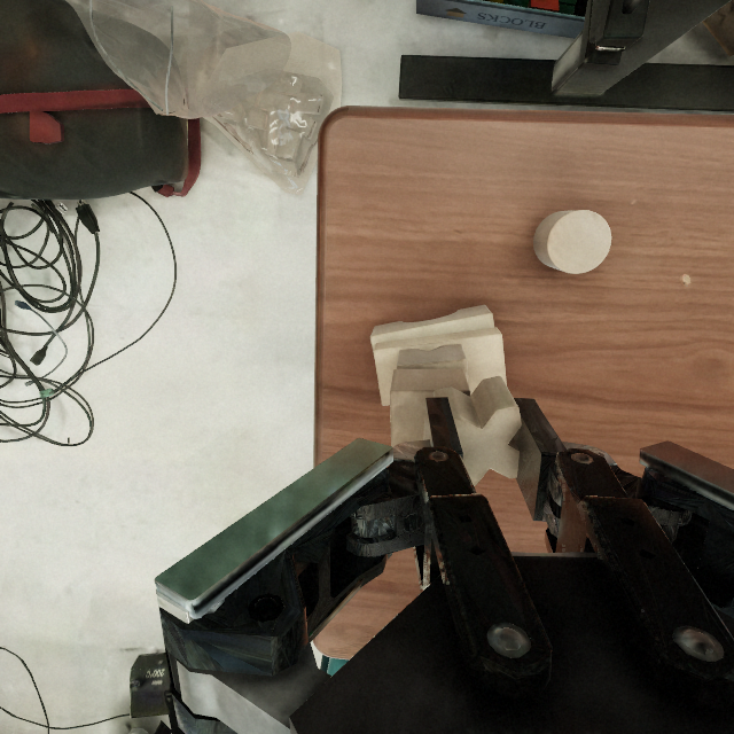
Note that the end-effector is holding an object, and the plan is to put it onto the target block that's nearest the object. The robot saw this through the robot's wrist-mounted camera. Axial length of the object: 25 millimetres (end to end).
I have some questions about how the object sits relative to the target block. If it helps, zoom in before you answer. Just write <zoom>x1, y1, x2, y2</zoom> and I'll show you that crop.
<zoom>340, 270, 600, 530</zoom>
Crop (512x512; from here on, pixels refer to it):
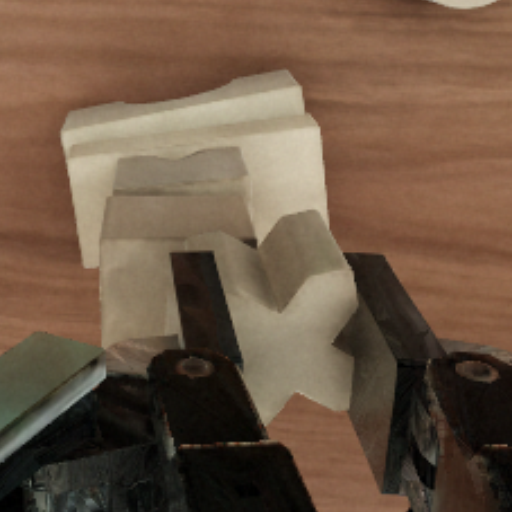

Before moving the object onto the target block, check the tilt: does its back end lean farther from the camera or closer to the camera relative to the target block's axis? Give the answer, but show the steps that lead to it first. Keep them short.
Leading end at (263,283)
20 mm back along its center line: (282,337)
If it were straight, that would be at (276,328)
The difference has a component of 10.0 px farther from the camera
At about 5.9 px/mm, that's 10.0 / 5.9 = 1.7 mm
Its back end leans asin(1.7 / 20) = 5° that way, so its leading end points closer to the camera
Final answer: farther

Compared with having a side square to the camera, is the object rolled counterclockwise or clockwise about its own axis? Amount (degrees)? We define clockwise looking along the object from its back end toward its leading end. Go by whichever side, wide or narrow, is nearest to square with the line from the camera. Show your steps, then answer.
Across its leading end, its midline runs from (197,298) to (330,269)
Square to the camera, that would run from (199,304) to (329,262)
So it's rolled about 6° clockwise
Final answer: clockwise, 6 degrees

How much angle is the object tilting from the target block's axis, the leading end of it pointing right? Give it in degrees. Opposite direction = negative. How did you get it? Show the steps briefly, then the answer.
Leading end at (263,283)
20 mm back along its center line: (282,337)
If it were straight, that would be at (276,328)
The difference has a component of 4.7 px right
At about 6.48 px/mm, that's 4.7 / 6.48 = 0.7 mm
Its back end leans asin(0.7 / 20) = 2° that way, so its leading end points left
Final answer: -2

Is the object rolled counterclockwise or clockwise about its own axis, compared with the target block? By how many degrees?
counterclockwise, 13 degrees

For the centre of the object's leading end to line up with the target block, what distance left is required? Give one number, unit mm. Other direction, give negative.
+15.9

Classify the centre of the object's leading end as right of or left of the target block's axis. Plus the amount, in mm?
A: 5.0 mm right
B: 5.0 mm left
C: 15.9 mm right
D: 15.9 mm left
C

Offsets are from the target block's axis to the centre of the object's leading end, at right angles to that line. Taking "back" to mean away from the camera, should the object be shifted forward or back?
back

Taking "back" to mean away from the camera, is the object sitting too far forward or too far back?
too far forward

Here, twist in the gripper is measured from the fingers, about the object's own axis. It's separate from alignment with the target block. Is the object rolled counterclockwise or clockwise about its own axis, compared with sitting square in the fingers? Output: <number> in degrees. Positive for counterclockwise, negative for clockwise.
+15
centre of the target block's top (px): (178,312)
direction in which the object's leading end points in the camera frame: [0.05, -0.34, 0.94]
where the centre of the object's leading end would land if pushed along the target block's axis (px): (259,270)
